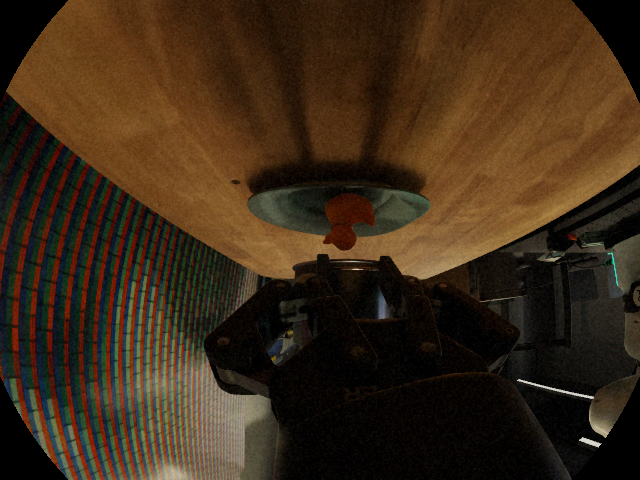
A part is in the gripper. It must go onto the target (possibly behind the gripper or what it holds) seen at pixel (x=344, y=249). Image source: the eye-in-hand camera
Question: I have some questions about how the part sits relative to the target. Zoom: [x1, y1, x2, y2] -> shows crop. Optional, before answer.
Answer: [260, 190, 410, 340]
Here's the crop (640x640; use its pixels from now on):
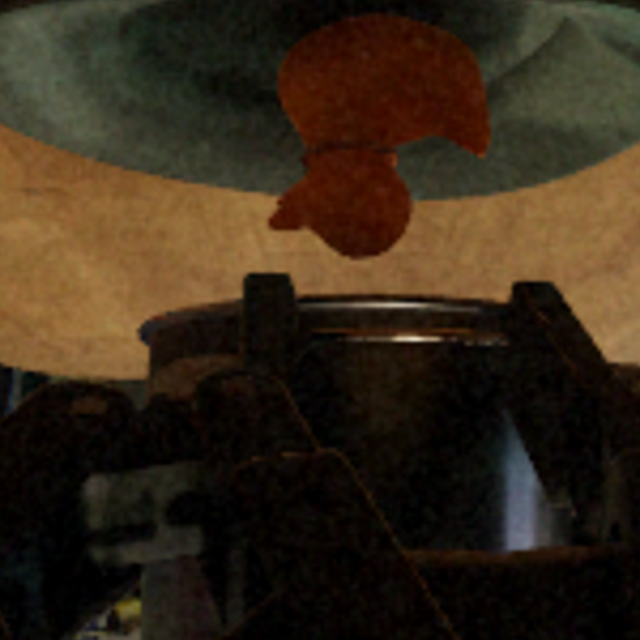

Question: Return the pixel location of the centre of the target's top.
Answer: [359, 252]

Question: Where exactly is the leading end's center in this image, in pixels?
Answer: [359, 336]

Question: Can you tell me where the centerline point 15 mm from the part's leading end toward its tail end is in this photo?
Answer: [358, 405]

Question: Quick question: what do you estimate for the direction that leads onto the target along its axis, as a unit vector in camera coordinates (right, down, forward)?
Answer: [0.03, -0.96, 0.29]

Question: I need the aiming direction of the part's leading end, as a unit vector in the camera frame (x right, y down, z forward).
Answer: [0.02, -0.96, 0.28]

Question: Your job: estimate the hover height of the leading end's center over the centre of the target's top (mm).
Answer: 18.5 mm

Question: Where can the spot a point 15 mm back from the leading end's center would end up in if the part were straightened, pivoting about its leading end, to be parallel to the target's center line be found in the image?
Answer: [358, 405]

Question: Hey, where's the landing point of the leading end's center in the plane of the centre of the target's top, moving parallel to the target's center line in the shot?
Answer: [359, 254]

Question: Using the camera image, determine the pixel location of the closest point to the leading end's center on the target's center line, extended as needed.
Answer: [359, 334]

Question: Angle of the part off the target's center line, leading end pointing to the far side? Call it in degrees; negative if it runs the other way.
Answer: -1

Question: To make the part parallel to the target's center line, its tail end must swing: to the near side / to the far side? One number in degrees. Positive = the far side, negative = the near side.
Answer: -1

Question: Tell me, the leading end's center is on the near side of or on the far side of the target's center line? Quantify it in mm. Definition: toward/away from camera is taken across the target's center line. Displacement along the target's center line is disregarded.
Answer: Hard to tell from this view: probably between 6.0 mm to the near side and 10.0 mm to the far side. I'd look again from closer, or from another side.

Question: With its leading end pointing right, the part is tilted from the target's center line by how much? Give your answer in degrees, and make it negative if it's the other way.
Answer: 0

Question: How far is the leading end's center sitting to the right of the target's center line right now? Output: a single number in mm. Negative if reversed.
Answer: 0.0
